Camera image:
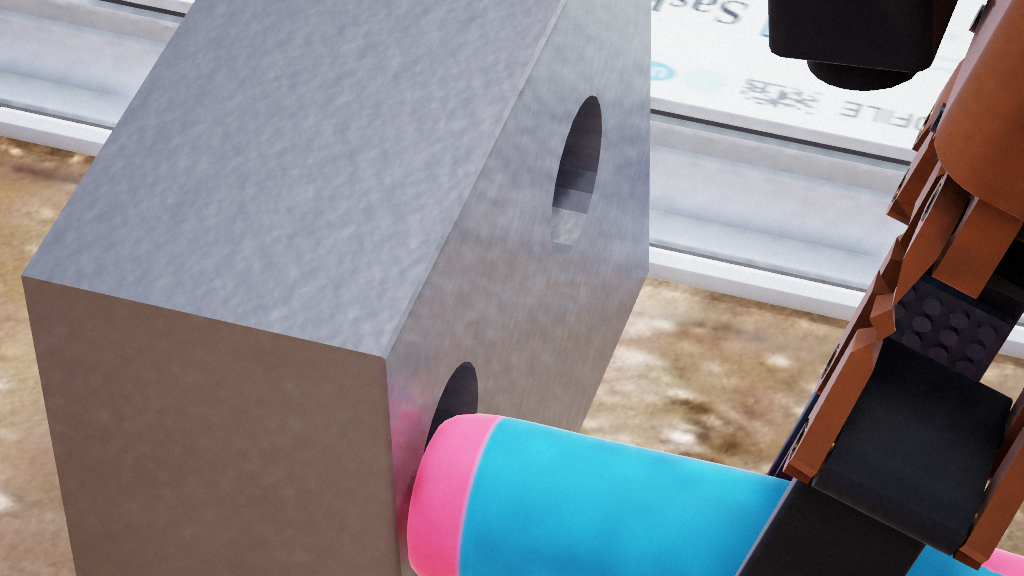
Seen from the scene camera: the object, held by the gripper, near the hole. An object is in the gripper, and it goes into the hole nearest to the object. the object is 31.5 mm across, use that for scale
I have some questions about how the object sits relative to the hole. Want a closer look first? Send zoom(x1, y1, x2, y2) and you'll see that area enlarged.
zoom(340, 116, 800, 576)
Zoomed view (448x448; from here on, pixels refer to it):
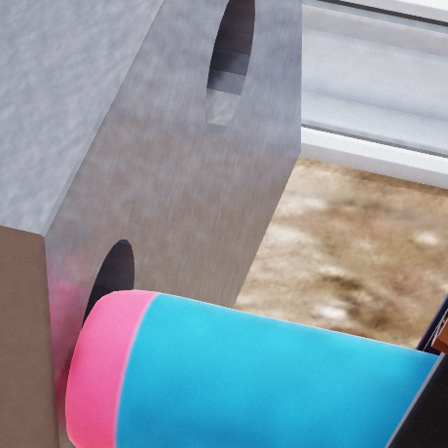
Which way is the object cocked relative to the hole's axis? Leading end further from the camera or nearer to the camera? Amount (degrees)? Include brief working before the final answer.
Leading end at (85, 368)
30 mm back along its center line: (249, 404)
If it were straight, that would be at (248, 407)
The difference has a component of 0.6 px further from the camera
At about 1.16 px/mm, that's 0.6 / 1.16 = 0.5 mm
Its rear end leans asin(0.5 / 30) = 1° that way, so its leading end points nearer to the camera
Answer: Nearer, 1°
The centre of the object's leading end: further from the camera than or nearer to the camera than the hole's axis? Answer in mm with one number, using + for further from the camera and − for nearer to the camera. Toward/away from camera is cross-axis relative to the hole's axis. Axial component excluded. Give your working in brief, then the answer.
Leading end at (85, 368), hole at (105, 326)
Gap along the axis ≈ 2.3 mm
Pushed straight in, it lands at (73, 365)
Its miss has a component of 22.3 px nearer to the camera
Scale that way ≈ 1.43 px/mm
Offset = 22.3 / 1.43 = 15.6 mm
Answer: -15.6
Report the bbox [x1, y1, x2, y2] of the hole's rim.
[74, 239, 134, 413]
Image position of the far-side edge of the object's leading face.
(102, 372)
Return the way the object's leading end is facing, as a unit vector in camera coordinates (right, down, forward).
[-0.96, -0.19, 0.22]
